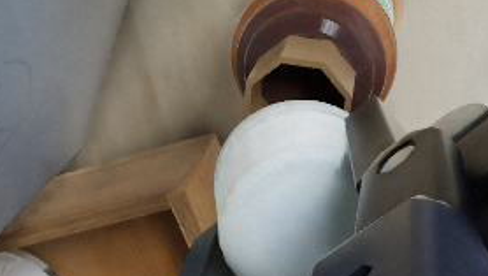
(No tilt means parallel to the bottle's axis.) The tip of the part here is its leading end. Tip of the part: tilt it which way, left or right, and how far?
10.5° to the right
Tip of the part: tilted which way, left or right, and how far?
10.5° to the left
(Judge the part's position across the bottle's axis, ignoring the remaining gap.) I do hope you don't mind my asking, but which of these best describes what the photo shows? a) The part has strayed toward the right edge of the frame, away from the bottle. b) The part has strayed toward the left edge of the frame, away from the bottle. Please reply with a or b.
a
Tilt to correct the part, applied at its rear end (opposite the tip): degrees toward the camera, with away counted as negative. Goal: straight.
-4.4°
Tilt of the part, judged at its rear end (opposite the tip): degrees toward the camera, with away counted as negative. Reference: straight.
4.4°
